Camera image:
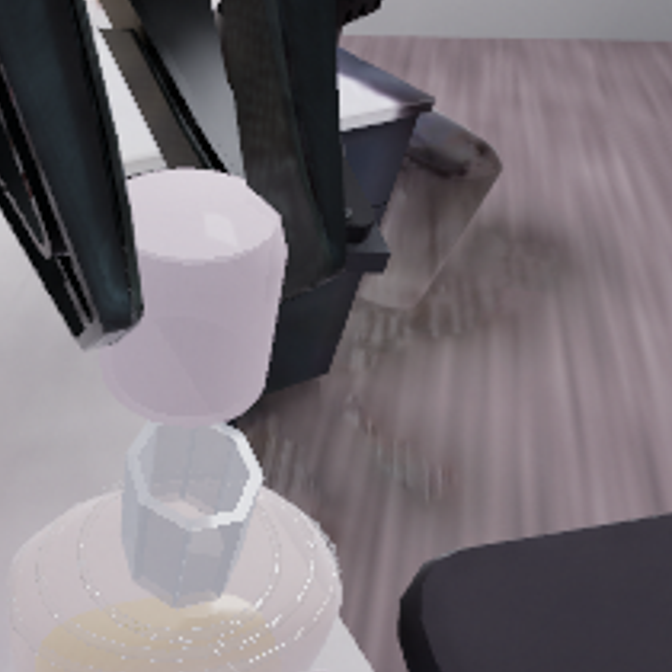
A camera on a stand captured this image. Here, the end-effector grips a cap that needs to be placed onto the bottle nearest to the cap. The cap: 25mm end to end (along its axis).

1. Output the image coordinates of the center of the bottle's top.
x=193, y=465

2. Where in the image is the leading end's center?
x=181, y=362

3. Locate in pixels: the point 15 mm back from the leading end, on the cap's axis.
x=186, y=267

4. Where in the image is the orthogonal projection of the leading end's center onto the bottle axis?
x=200, y=430

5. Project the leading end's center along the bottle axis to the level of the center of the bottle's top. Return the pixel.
x=177, y=397

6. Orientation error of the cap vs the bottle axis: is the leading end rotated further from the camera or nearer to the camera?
Nearer

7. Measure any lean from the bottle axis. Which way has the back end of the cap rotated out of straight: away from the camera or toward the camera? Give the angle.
Away from the camera, 4°

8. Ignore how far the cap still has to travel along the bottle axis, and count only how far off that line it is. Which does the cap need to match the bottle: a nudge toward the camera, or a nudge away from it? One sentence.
It needs a nudge toward the camera.

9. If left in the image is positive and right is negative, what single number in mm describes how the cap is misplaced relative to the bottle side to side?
+3 mm

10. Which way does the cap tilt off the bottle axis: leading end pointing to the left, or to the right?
Right

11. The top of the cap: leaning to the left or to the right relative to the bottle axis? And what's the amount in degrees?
4 degrees left

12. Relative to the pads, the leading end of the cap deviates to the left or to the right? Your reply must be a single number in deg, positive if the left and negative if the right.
1
